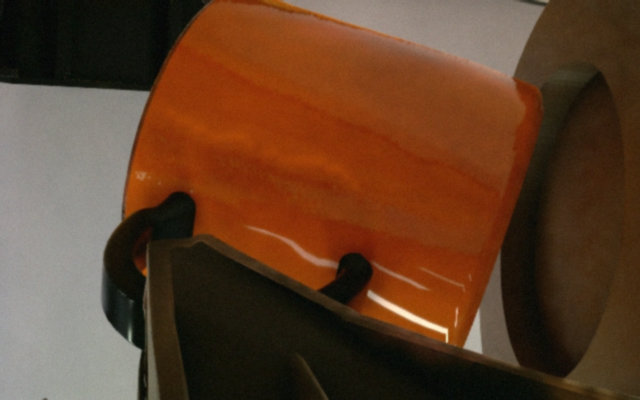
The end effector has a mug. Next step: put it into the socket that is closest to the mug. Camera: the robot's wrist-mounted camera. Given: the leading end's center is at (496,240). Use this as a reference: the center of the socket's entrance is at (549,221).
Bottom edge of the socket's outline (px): (533,381)
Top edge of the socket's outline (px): (566,61)
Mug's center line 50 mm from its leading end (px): (322,180)
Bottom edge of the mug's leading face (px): (447,379)
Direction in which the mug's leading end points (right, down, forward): [0.92, 0.32, -0.20]
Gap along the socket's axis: 14.4 mm
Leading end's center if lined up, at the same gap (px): (497,215)
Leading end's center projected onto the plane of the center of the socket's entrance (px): (549,246)
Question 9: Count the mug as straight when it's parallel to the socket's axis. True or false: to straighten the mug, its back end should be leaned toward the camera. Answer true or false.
true
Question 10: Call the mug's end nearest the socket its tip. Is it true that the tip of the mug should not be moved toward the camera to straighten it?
Yes
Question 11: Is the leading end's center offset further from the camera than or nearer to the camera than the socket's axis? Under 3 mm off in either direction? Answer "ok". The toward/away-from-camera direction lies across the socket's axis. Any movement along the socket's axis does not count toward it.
ok
